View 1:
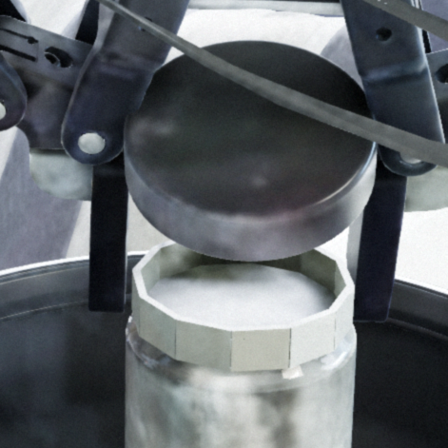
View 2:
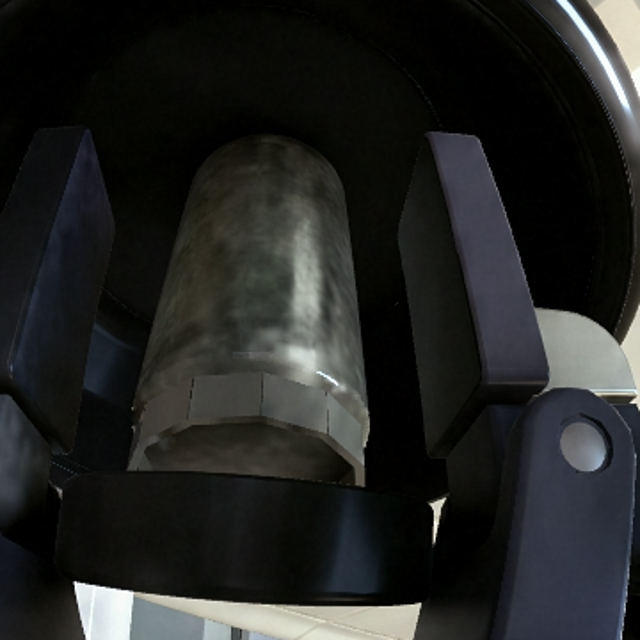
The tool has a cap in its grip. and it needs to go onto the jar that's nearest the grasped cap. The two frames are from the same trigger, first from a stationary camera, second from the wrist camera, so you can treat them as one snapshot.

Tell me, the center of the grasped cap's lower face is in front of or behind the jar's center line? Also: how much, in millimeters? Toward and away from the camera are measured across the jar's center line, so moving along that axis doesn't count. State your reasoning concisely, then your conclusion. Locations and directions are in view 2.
View 2: leading end at (247, 505), jar at (246, 489)
View 1: leading end at (249, 167), jar at (242, 277)
Let g be the gap along the axis, d the offset away from view 2's camera, and s the offset to the right in view 2
s ≈ 0.4 mm
In view 2 it looks 2.0 mm out along the axis: 0.86 g + 0.51 d = 2.0
In view 1 it looks 19.6 mm out along the axis: 0.89 g - 0.46 d - 0.01 s = 19.6
Solving: g = 12.9 mm, d = -17.8 mm
So: 17.8 mm in front
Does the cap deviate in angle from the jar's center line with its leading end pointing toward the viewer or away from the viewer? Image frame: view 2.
Toward
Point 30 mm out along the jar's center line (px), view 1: (248, 120)
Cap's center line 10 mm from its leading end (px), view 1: (250, 128)
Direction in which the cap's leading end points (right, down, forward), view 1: [0.04, 0.67, 0.74]
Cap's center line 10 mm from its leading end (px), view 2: (242, 587)
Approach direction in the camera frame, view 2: [0.03, -0.74, 0.68]
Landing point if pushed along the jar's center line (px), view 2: (252, 422)
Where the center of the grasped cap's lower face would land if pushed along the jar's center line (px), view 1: (247, 232)
